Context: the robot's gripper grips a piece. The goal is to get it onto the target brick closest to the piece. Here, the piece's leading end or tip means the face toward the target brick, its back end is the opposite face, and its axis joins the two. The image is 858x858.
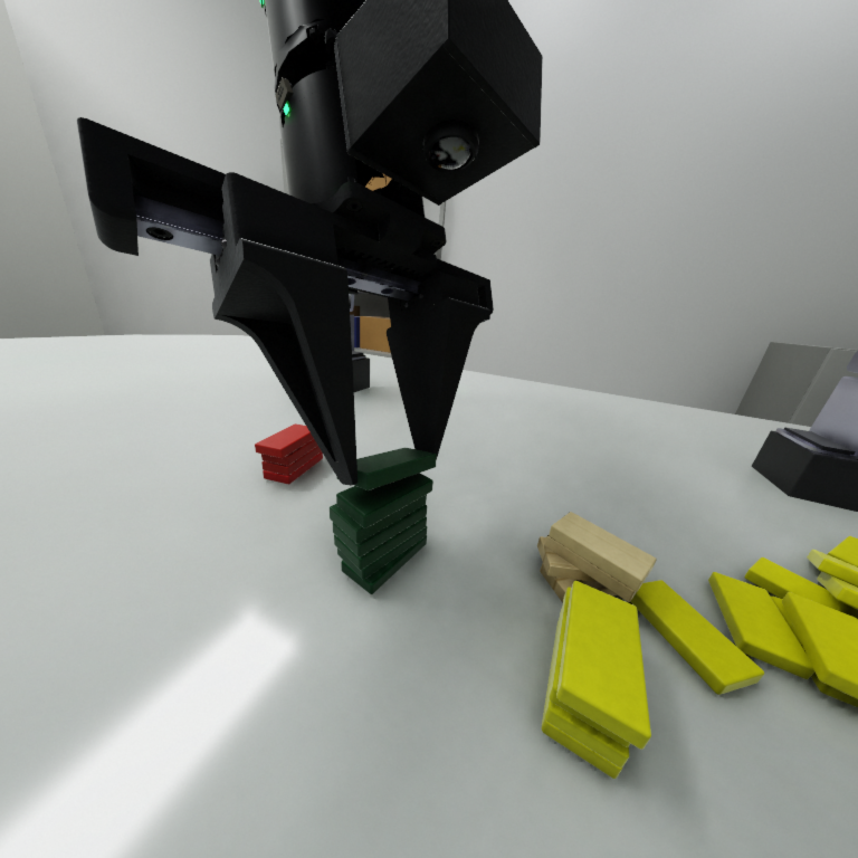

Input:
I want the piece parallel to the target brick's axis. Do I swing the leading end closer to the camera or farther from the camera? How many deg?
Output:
farther, 13°
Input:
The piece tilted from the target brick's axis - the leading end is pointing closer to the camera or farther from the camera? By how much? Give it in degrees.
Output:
closer, 13°
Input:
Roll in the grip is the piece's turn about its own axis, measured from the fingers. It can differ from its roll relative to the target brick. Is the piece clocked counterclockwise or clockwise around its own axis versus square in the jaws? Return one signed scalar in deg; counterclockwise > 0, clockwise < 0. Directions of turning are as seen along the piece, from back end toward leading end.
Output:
6
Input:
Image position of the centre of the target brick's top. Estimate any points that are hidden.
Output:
[387, 485]
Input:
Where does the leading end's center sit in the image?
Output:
[389, 472]
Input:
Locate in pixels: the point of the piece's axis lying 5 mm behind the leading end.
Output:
[389, 462]
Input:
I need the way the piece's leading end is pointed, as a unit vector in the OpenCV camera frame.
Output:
[0.00, 0.99, 0.16]
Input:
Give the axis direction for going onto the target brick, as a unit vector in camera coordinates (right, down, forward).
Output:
[-0.08, 0.92, 0.37]
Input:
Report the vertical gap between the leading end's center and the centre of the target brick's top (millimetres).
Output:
7.1 mm
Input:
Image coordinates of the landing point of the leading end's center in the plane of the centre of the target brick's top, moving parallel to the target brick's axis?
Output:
[389, 486]
